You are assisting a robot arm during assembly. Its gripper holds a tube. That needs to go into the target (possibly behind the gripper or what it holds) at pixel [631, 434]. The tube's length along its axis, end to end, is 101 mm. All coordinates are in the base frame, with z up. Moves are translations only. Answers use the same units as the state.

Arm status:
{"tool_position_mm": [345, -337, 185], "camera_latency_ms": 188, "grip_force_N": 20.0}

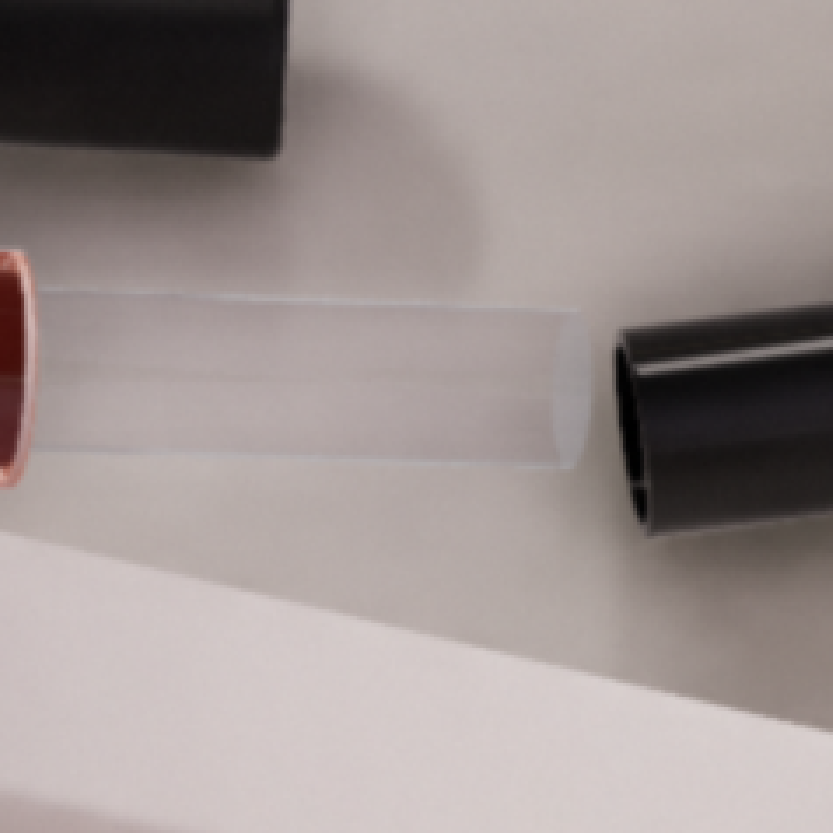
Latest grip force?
20.0 N
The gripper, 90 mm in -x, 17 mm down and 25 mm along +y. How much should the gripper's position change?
[-90, 25, -17]
